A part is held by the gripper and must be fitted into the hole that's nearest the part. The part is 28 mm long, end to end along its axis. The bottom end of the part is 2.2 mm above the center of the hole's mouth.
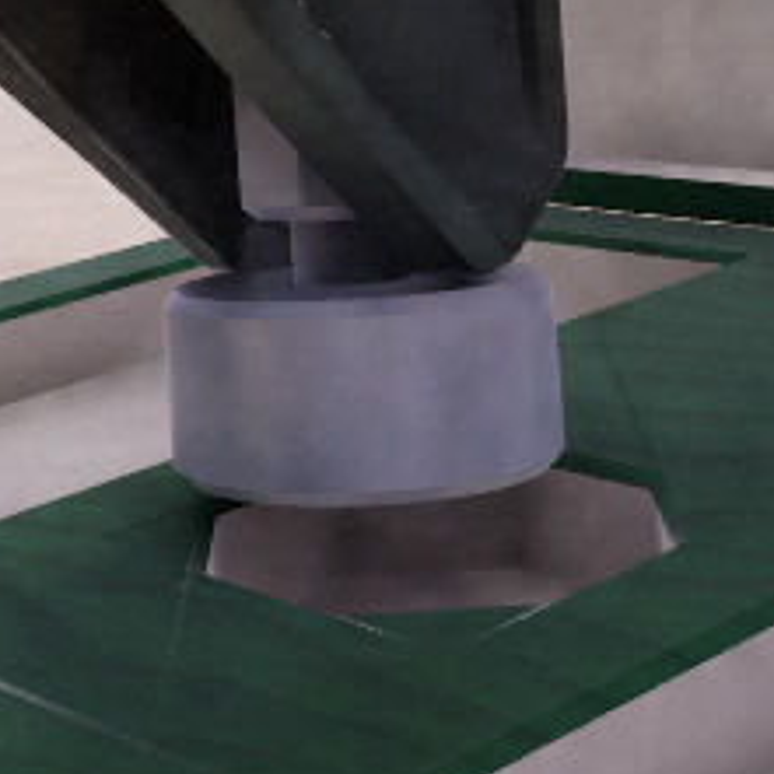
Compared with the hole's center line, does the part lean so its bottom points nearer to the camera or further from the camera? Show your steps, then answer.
If it were straight, the part would be seen about 72° from end-on
It's seen about 79° from end-on
Its rear end leans 79 - 72 = 7° further from the camera, so its bottom points nearer to the camera
Answer: Nearer

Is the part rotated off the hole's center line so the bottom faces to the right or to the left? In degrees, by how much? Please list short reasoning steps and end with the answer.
Bottom at [368, 467]
10 mm back along its center line: [356, 316]
If it were straight, that would be at [354, 320]
The difference has a component of 2.9 px to the right
At about 15.04 px/mm, that's 2.9 / 15.04 = 0.2 mm
Its rear end leans asin(0.2 / 10) = 1° that way, so its bottom points to the left
Answer: Left, 1 degree

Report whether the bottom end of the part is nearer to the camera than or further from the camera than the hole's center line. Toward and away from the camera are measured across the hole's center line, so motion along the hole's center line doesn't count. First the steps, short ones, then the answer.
Bottom at [368, 467], hole at [431, 519]
Gap along the axis ≈ 2.2 mm
Pushed straight in, it lands at [371, 499]
Its miss has a component of 23.3 px further from the camera
Scale that way ≈ 5.09 px/mm
Offset = 23.3 / 5.09 = 4.6 mm
Answer: Further
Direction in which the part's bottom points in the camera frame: [0.07, 1.00, -0.06]
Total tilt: 7 degrees
